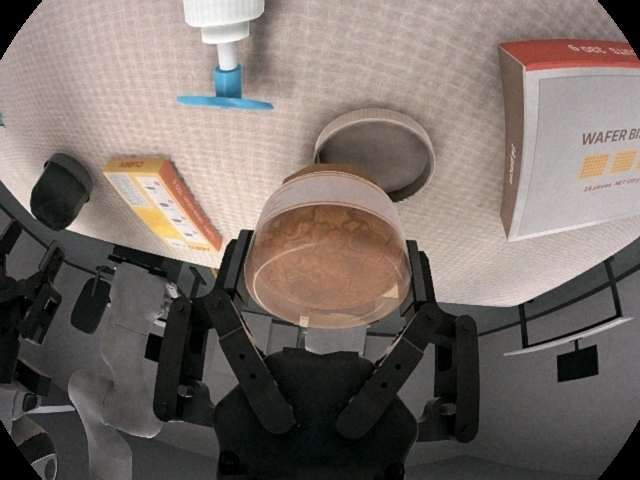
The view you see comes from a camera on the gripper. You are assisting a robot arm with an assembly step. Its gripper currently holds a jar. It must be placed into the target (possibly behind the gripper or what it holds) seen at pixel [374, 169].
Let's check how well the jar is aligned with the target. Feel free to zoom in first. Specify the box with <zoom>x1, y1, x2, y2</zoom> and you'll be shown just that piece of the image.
<zoom>190, 0, 520, 330</zoom>
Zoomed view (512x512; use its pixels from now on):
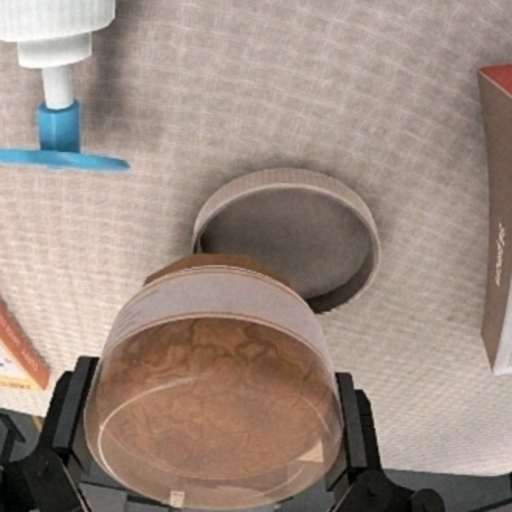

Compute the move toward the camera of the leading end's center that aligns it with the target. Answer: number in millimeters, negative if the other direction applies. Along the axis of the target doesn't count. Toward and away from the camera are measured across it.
14.3

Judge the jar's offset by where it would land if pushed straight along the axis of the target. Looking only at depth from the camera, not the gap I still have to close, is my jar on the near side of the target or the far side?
It's on the far side.

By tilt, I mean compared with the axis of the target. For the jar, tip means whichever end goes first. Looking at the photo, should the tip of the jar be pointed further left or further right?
It should be pointed further right.

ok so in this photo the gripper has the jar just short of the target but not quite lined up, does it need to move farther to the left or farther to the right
farther to the right

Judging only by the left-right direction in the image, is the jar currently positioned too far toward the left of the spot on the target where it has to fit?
Yes

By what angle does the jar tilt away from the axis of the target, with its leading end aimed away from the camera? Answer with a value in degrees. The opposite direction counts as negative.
15

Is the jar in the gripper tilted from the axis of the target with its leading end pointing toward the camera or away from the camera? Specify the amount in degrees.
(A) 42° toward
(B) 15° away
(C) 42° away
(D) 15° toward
B

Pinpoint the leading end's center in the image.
x=217, y=332

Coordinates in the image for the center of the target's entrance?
x=286, y=263

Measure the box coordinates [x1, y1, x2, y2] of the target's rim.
[197, 188, 373, 318]

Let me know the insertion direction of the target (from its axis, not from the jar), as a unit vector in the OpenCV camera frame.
[0.11, -0.87, 0.49]

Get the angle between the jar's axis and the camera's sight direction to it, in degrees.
39°

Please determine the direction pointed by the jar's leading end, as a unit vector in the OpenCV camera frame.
[0.06, -0.70, 0.71]

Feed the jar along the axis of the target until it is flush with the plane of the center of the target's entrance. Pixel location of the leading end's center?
x=222, y=283
